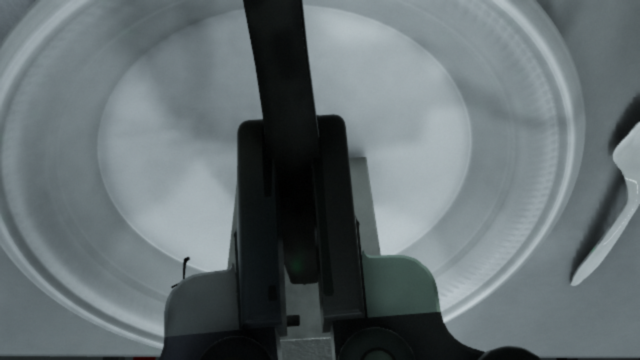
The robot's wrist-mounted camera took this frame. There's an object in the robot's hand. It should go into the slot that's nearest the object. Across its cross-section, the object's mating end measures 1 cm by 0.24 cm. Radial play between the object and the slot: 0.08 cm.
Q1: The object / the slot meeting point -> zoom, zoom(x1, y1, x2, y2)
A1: zoom(250, 180, 420, 350)
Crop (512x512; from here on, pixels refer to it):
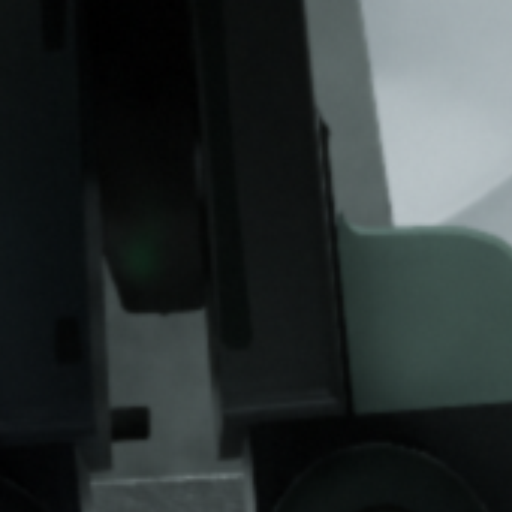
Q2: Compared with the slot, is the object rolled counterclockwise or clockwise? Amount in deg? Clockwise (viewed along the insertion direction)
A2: 1° clockwise
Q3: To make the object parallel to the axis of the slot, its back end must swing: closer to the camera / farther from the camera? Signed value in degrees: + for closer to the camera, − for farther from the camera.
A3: -15
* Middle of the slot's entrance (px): (93, 426)
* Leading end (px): (164, 305)
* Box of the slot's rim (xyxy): [36, 405, 150, 446]
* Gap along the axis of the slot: 19.6 mm
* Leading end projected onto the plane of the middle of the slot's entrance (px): (177, 415)
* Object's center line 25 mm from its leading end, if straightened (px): (143, 131)
